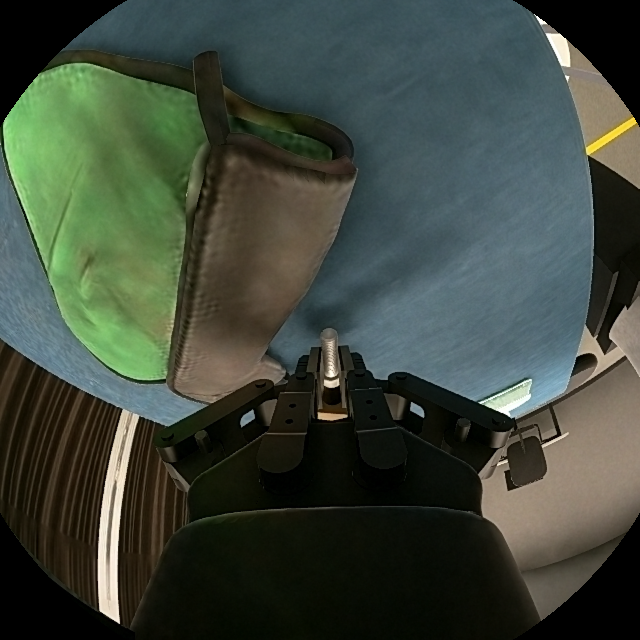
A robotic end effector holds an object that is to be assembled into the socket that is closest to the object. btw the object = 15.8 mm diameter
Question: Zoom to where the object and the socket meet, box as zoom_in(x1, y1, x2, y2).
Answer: zoom_in(270, 310, 390, 430)
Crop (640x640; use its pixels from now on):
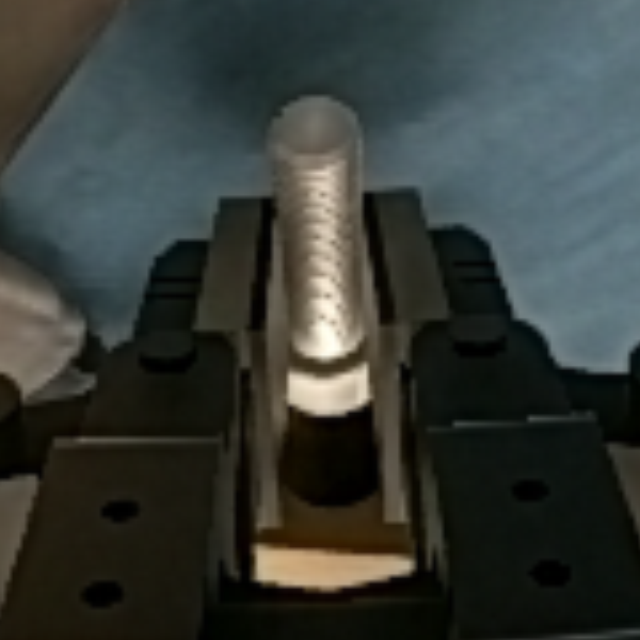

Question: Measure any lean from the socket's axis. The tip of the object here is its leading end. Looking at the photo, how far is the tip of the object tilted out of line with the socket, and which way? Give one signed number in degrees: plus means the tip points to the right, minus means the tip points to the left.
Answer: -9°

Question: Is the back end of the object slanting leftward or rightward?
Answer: It slants rightward.

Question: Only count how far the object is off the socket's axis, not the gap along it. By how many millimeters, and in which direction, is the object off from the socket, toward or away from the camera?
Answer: 10.6 mm away from the camera
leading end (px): [327, 365]
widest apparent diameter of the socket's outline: 129 px
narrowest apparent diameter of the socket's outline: 115 px
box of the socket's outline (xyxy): [272, 390, 400, 507]
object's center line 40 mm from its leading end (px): [317, 182]
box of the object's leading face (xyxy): [267, 315, 388, 418]
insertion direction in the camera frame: [0.21, 0.63, 0.75]
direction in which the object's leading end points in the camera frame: [0.06, 0.68, 0.73]
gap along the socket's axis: 2.3 mm
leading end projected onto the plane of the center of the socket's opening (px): [330, 373]
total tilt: 9°
